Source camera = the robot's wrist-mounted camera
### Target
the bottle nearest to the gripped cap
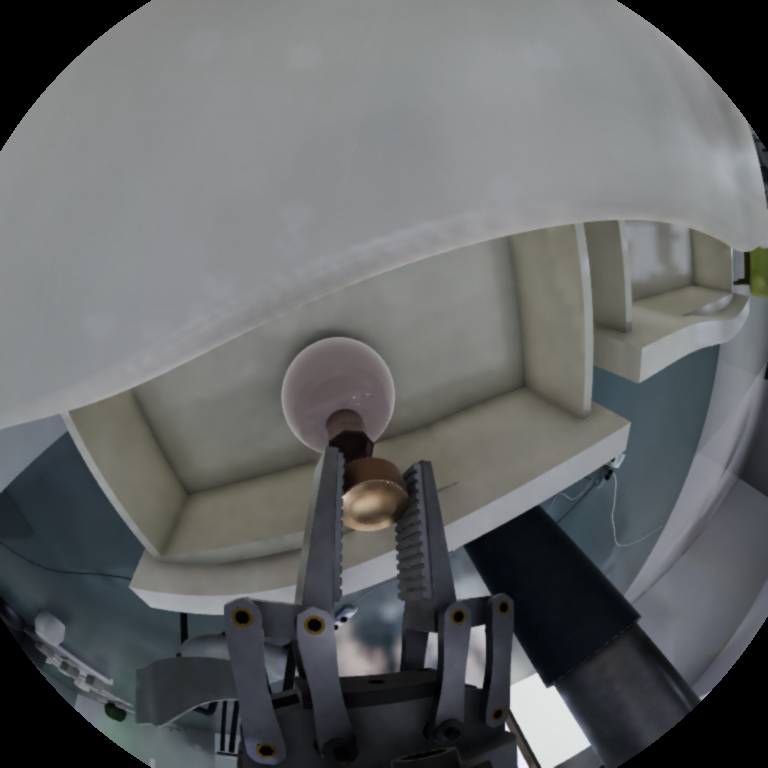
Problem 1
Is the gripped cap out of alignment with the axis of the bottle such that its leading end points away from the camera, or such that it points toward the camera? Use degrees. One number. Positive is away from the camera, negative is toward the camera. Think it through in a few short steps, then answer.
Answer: If it were straight, the gripped cap would be seen about 38° from end-on
It's seen about 44° from end-on
Its rear end leans 44 - 38 = 6° away from the camera, so its leading end points toward the camera
Answer: -6
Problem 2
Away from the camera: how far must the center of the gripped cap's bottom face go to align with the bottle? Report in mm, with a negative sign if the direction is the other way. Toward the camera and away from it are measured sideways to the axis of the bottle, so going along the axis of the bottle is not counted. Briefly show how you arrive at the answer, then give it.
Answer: Leading end at (367, 483), bottle at (350, 450)
Gap along the axis ≈ 26.8 mm
Pushed straight on, it lands at (358, 451)
Its miss has a component of 2.4 px away from the camera
Scale that way ≈ 1.72 px/mm
Offset = 2.4 / 1.72 = 1.4 mm
Answer: -1.4
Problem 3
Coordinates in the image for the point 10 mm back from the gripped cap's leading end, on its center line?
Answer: (371, 500)
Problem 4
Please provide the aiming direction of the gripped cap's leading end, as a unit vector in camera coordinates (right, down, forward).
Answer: [-0.19, -0.42, 0.89]
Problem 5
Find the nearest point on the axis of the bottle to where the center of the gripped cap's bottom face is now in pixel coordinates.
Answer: (358, 483)
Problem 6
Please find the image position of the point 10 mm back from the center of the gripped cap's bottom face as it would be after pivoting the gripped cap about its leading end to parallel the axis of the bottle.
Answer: (372, 498)
